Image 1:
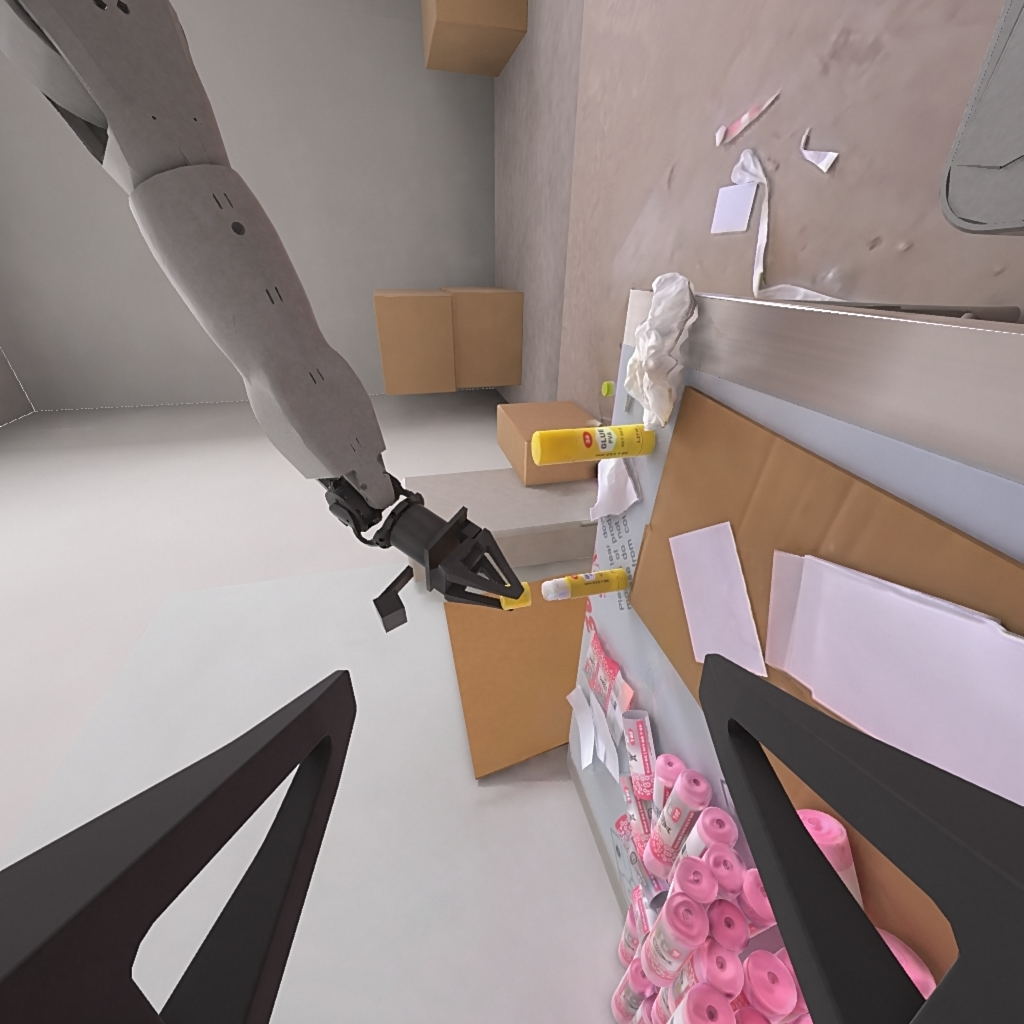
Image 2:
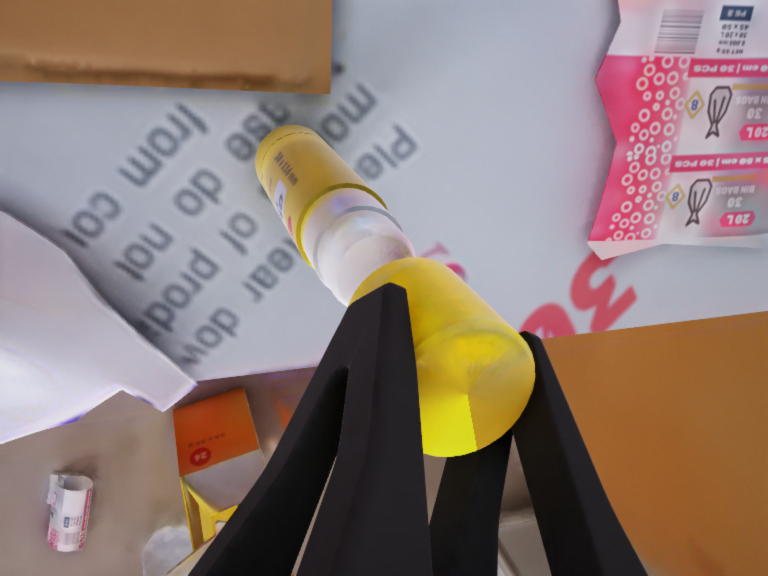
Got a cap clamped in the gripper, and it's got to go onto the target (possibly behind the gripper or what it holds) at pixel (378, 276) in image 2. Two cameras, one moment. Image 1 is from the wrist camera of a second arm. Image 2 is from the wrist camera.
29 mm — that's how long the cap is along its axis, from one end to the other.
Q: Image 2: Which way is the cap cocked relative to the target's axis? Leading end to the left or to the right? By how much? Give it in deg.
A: 0°
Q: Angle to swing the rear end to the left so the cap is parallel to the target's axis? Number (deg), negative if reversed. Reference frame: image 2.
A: 0
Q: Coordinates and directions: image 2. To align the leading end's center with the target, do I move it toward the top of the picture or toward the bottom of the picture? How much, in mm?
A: 2 mm up
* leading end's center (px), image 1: [527, 593]
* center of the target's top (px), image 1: [543, 591]
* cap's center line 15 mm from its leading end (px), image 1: [514, 595]
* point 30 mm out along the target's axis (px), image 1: [516, 596]
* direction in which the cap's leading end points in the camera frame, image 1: [0.97, -0.12, 0.23]
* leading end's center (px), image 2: [407, 318]
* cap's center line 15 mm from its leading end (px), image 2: [435, 353]
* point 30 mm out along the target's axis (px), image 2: [427, 341]
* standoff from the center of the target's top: 17 mm
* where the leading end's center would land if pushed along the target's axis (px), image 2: [381, 284]
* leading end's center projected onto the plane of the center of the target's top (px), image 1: [542, 591]
